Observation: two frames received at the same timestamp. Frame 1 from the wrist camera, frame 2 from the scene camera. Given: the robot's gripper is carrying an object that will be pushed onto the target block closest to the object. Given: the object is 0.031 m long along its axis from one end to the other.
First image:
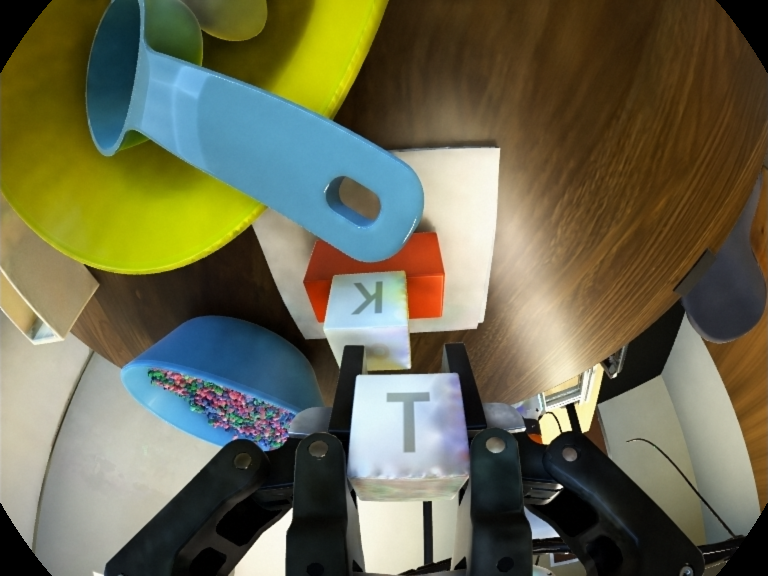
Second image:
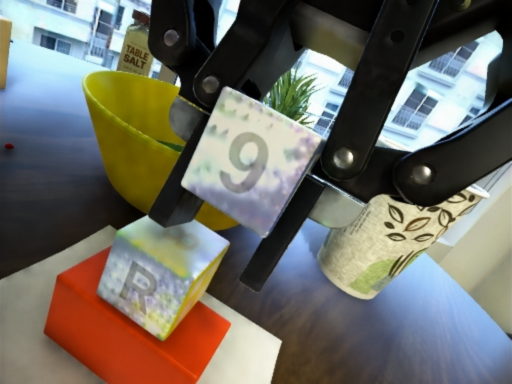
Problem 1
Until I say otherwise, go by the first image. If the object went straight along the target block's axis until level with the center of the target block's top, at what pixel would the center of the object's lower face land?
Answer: (405, 345)
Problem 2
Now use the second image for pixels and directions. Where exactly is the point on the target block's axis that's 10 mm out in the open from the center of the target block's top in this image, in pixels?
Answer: (189, 213)
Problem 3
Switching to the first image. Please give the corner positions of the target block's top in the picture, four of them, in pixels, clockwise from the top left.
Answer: (322, 329), (408, 325), (411, 370), (340, 372)
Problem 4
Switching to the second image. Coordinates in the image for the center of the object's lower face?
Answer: (239, 203)
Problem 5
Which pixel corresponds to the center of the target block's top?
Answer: (179, 236)
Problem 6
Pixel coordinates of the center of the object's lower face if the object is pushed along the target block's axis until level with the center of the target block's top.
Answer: (215, 252)
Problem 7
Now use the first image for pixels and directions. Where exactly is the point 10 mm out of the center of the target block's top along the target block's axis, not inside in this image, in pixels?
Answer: (369, 375)
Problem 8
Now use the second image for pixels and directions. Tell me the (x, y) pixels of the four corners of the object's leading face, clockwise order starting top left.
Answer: (178, 185), (221, 176), (288, 217), (264, 241)
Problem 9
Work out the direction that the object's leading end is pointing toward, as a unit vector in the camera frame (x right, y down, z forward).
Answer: [-0.45, 0.85, 0.27]
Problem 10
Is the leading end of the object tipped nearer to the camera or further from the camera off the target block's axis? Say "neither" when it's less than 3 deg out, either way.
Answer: Nearer
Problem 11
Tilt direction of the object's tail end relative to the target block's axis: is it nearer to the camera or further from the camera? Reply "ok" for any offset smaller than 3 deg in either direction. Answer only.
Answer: Further
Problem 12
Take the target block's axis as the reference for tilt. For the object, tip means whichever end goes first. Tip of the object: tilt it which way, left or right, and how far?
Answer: 1.7° to the right
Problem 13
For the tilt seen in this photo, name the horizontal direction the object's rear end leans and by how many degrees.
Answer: Right, 1.7°
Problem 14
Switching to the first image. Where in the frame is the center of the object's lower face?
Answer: (406, 399)
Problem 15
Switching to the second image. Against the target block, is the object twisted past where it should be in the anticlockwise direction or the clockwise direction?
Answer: clockwise
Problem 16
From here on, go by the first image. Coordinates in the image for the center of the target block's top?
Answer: (370, 352)
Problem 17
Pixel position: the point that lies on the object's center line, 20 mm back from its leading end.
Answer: (407, 457)
